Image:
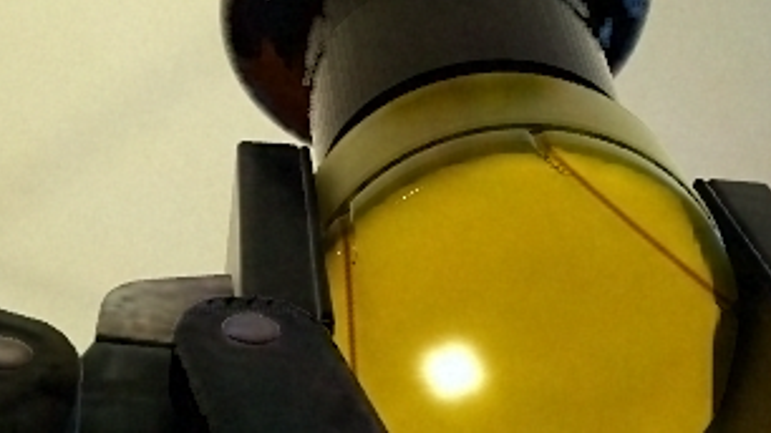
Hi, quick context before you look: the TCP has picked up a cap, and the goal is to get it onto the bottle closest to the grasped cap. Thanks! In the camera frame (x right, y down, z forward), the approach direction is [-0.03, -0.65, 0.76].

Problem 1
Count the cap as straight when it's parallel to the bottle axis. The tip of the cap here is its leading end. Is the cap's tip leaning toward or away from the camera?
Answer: It's leaning away from the camera.

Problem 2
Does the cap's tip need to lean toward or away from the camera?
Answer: It needs to lean toward the camera.

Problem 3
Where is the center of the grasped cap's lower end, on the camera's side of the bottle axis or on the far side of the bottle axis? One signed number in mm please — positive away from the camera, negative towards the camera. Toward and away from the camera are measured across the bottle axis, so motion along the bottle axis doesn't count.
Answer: 0.2
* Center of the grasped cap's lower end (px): [491, 253]
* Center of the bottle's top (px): [475, 173]
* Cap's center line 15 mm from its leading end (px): [519, 340]
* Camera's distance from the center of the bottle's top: 17.7 cm
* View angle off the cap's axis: 33°
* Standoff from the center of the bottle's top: 10.5 mm
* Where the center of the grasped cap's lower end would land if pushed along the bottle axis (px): [472, 175]
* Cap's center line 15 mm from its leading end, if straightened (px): [522, 379]
